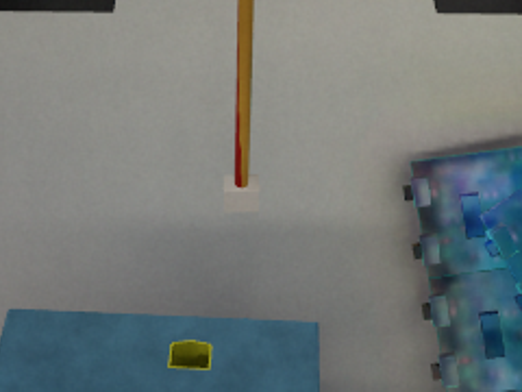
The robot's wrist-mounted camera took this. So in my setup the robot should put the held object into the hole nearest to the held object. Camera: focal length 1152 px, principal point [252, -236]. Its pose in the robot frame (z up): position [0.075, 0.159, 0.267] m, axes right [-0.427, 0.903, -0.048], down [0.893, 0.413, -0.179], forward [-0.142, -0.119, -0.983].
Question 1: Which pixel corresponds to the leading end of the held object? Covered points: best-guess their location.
[240, 202]
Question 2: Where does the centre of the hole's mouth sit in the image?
[190, 354]
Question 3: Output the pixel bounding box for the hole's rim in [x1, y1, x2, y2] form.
[170, 341, 209, 367]
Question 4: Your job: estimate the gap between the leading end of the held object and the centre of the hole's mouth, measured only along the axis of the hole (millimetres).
34.4
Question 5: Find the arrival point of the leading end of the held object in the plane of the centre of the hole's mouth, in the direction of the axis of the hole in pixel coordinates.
[238, 356]
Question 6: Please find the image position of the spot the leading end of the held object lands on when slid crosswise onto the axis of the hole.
[189, 201]
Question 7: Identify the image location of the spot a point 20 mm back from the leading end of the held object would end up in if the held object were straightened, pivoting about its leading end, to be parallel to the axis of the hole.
[242, 102]
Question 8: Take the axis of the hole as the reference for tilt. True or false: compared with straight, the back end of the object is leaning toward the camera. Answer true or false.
true
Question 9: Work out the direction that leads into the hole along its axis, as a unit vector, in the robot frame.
[0.77, 0.31, -0.56]
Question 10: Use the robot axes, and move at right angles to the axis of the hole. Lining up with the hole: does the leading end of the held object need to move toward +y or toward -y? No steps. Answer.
-y
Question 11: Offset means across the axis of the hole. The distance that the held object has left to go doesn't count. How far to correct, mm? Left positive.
8.2 mm
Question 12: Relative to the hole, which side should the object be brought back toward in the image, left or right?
Left
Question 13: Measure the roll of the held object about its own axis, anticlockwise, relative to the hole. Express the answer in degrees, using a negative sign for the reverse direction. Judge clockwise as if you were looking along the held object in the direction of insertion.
4.5
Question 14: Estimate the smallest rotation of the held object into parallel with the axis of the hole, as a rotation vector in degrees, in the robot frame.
[6, -12, 1]
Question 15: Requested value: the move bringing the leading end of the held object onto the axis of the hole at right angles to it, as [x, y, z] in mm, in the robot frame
[3.3, -7.5, 0.3]
